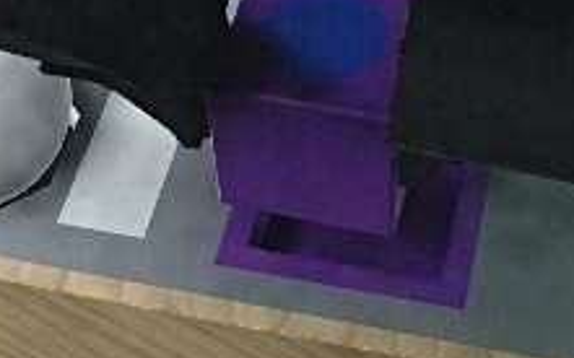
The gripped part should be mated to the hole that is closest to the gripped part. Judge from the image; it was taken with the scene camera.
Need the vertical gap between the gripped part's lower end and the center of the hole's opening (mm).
9.6 mm

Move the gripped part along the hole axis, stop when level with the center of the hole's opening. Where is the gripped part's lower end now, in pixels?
(328, 198)

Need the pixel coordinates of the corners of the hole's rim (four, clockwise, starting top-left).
(291, 100), (473, 131), (439, 283), (243, 245)

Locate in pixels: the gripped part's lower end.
(327, 153)

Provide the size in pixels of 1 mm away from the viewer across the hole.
6.1

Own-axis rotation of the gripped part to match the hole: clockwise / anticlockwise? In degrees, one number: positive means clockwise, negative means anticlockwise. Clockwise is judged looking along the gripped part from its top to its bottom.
-1.3

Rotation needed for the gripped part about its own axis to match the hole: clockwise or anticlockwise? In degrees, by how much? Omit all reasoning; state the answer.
anticlockwise, 1.3°

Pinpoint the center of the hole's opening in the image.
(361, 186)

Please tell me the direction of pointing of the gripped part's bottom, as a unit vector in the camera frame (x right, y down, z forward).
[0.08, 0.65, 0.75]

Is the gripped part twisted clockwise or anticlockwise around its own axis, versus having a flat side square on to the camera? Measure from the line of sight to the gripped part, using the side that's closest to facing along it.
clockwise

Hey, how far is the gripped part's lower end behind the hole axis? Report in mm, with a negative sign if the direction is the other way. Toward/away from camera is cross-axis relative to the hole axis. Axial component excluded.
-1.9

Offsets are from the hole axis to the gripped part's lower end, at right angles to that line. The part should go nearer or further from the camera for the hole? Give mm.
Further, 1.9 mm.
